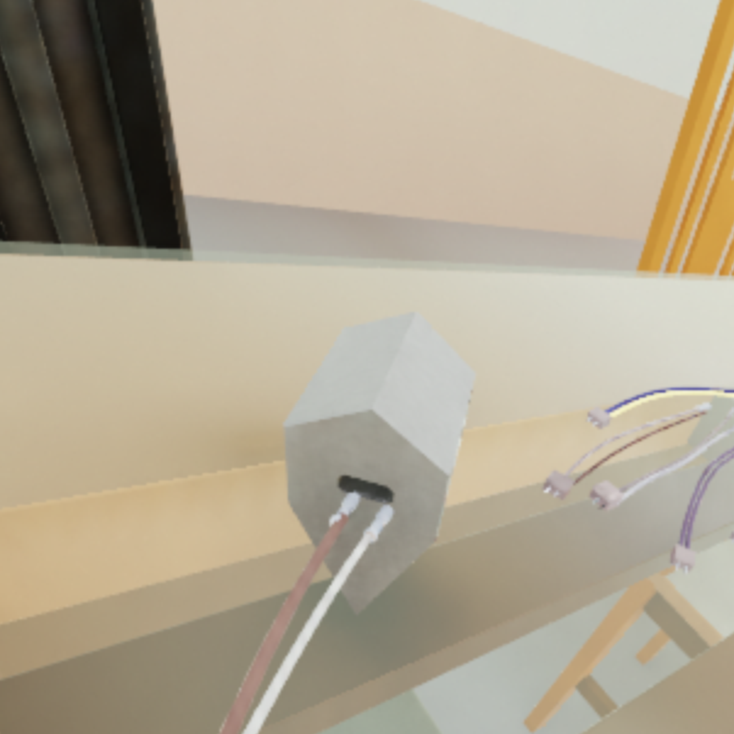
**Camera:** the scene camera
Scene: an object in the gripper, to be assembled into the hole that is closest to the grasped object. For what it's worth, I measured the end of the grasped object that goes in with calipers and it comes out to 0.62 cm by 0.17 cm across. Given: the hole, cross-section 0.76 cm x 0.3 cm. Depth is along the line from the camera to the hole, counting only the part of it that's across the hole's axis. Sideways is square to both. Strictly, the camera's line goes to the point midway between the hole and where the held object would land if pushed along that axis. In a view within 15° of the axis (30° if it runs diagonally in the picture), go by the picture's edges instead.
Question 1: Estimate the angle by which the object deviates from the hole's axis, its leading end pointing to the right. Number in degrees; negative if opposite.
+5
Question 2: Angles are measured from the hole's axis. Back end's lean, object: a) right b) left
b
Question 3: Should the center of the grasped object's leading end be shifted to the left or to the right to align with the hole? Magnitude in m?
0.0013 m left
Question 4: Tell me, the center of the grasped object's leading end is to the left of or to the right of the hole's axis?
Right
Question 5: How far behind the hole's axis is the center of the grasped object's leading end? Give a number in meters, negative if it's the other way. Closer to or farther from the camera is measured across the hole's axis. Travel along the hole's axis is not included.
-0.0009
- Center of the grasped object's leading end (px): (372, 502)
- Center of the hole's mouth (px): (366, 489)
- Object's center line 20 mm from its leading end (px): (318, 593)
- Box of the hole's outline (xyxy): [337, 475, 393, 503]
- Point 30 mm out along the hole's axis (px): (297, 660)
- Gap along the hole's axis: 0.0028 m
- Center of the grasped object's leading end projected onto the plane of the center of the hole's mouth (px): (376, 489)
